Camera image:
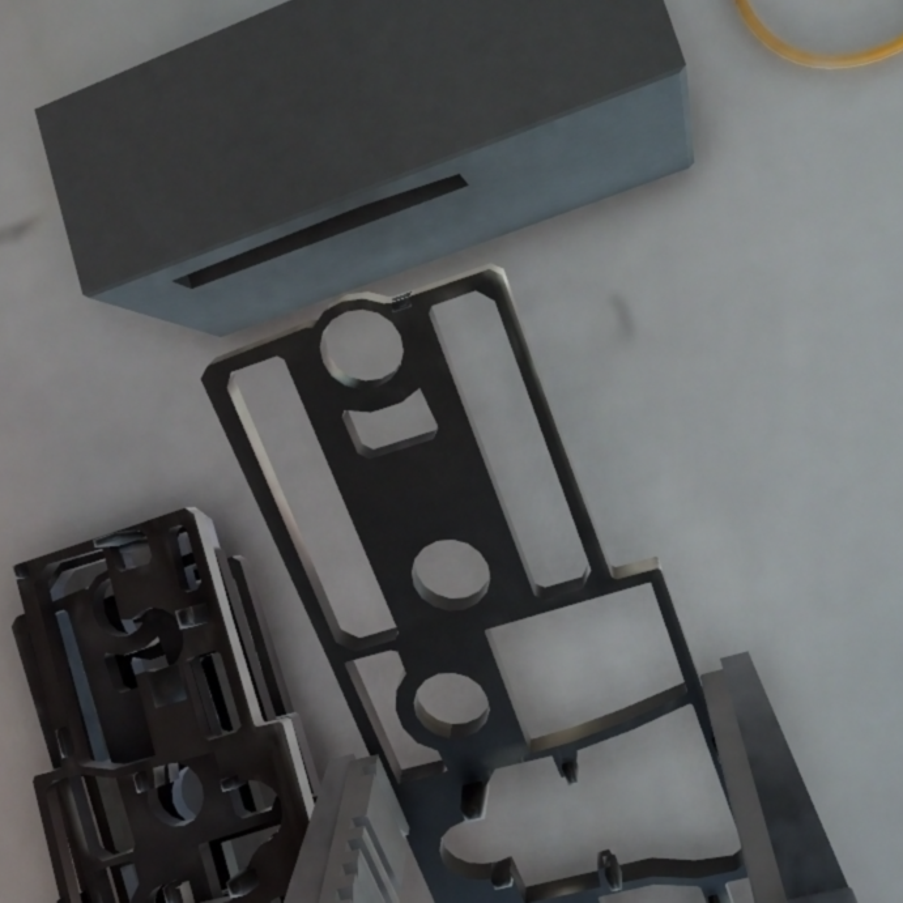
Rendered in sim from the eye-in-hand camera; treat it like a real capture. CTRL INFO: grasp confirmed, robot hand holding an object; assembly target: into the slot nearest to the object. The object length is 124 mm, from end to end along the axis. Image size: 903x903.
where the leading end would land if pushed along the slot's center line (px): (304, 187)
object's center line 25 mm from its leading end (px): (413, 486)
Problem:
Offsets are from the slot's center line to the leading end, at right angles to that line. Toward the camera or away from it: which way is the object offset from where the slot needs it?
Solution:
Toward
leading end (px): (338, 300)
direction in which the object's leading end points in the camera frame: [-0.36, -0.90, -0.26]
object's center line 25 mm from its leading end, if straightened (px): (398, 503)
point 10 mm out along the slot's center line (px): (337, 301)
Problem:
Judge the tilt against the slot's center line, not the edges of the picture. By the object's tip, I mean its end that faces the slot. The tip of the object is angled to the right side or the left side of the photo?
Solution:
It is angled to the left side.
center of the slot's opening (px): (317, 232)
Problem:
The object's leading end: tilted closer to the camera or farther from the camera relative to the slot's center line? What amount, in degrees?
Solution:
23° closer
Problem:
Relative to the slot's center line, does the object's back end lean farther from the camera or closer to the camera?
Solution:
farther
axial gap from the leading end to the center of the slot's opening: 14 mm
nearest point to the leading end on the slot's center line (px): (346, 333)
